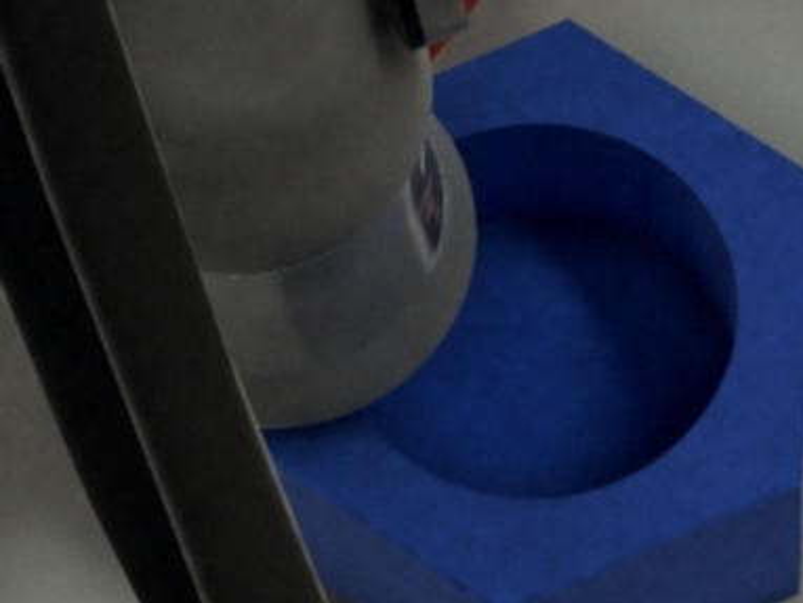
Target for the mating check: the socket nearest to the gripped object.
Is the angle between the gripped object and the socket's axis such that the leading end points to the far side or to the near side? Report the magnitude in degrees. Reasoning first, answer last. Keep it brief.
If it were straight, the gripped object would be seen about 24° from end-on
It's seen about 20° from end-on
Its tail end leans 24 - 20 = 4° to the near side, so its leading end points to the far side
So: 4° to the far side

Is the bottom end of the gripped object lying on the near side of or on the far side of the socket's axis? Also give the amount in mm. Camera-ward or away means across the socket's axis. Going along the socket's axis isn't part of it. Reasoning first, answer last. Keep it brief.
Leading end at (276, 238), socket at (535, 308)
Gap along the axis ≈ 3.9 mm
Pushed straight in, it lands at (280, 252)
Its miss has a component of 103.1 px to the far side
Scale that way ≈ 8.29 px/mm
Offset = 103.1 / 8.29 = 12.4 mm
So: 12.4 mm to the far side

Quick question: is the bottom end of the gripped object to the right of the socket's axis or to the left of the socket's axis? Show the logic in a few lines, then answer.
Leading end at (276, 238), socket at (535, 308)
Gap along the axis ≈ 3.9 mm
Pushed straight in, it lands at (280, 252)
Its miss has a component of 239.2 px left
Scale that way ≈ 9.02 px/mm
Offset = 239.2 / 9.02 = 26.5 mm
So: left
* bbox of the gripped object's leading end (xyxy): [76, 51, 476, 430]
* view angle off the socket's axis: 23°
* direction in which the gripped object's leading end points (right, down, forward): [0.00, 0.27, 0.96]
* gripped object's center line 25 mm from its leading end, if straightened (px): (251, 145)
